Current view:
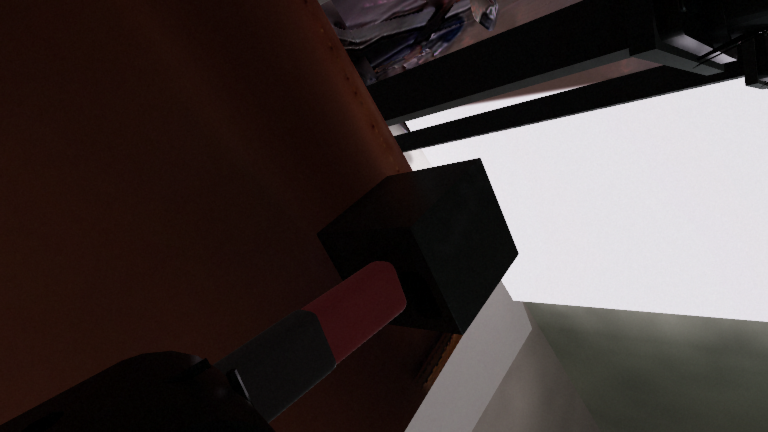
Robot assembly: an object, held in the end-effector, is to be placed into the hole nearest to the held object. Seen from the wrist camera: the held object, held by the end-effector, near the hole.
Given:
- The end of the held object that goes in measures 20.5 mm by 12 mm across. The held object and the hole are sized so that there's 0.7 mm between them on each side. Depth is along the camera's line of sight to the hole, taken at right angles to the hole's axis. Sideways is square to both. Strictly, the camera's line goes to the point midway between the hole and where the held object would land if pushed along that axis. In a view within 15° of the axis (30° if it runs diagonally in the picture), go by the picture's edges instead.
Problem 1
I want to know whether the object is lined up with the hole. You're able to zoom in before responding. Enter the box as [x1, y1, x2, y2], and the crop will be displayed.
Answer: [200, 102, 530, 432]
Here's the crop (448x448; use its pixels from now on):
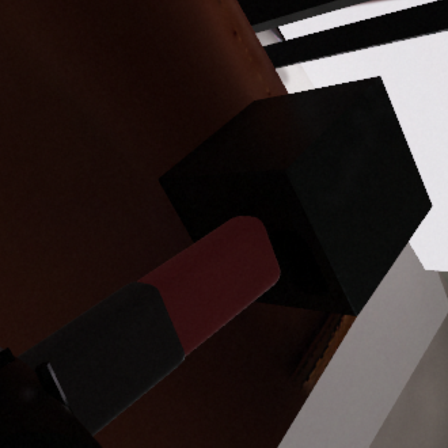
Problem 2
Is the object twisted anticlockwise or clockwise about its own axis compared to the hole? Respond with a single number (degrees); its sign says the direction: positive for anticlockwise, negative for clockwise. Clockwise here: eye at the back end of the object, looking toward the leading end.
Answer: 0
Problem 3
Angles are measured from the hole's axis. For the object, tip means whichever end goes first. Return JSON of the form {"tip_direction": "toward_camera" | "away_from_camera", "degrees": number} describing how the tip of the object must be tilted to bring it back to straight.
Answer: {"tip_direction": "toward_camera", "degrees": 2}
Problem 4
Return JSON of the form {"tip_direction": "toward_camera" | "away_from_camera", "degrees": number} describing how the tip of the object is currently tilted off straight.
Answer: {"tip_direction": "away_from_camera", "degrees": 2}
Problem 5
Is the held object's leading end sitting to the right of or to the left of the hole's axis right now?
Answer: left
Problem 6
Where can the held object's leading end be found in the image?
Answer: (262,243)
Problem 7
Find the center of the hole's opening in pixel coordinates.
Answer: (298,263)
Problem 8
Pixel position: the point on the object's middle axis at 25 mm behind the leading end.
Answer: (195,295)
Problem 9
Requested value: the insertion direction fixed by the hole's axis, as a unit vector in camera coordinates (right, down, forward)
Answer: [0.58, -0.53, 0.62]
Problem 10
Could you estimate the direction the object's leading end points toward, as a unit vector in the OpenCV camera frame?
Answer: [0.67, -0.41, 0.62]
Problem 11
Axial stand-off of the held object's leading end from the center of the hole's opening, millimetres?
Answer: 3 mm
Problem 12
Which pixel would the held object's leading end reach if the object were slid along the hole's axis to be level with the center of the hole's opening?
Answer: (268,237)
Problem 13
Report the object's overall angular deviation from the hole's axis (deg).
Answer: 8°
